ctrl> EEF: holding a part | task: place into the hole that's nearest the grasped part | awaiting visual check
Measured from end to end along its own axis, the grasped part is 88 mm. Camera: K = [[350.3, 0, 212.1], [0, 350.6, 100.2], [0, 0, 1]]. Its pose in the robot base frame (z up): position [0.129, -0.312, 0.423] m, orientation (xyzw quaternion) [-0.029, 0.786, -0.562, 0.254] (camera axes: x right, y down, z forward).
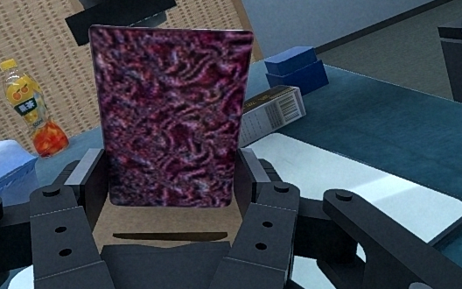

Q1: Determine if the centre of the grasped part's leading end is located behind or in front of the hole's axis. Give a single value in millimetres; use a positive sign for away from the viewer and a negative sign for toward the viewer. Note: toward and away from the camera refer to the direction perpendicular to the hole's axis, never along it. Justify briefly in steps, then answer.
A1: Leading end at [171, 206], hole at [170, 237]
Gap along the axis ≈ 27.8 mm
Pushed straight in, it lands at [171, 250]
Its miss has a component of 13.1 px toward the viewer
Scale that way ≈ 1.52 px/mm
Offset = 13.1 / 1.52 = 8.6 mm
Final answer: -8.6
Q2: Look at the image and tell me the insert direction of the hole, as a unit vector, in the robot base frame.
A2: [0.44, 0.00, -0.90]
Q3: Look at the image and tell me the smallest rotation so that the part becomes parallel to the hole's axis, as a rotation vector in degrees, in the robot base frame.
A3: [7, 4, 3]
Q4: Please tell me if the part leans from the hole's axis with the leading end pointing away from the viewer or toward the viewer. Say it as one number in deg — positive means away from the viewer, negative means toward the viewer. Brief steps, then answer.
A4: Leading end at [171, 206]
50 mm back along its center line: [172, 119]
If it were straight, that would be at [171, 110]
The difference has a component of 7.8 px toward the viewer
At about 1.1 px/mm, that's 7.8 / 1.1 = 7.1 mm
Its back end leans asin(7.1 / 50) = 8° that way, so its leading end points away from the viewer
Final answer: 8
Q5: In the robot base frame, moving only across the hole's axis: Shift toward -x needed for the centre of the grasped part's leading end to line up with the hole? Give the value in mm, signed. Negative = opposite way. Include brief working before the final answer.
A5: Move to the right ≈ -0.3 mm, along [-0.81, -0.43, -0.40]
Move away from the viewer ≈ 8.7 mm, along [0.39, -0.90, 0.19]
x: -0.3 × -0.81 + 8.7 × 0.39 = 3.6 mm
Final answer: -3.6
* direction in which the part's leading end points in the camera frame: [-0.07, 0.85, 0.53]
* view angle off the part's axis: 41°
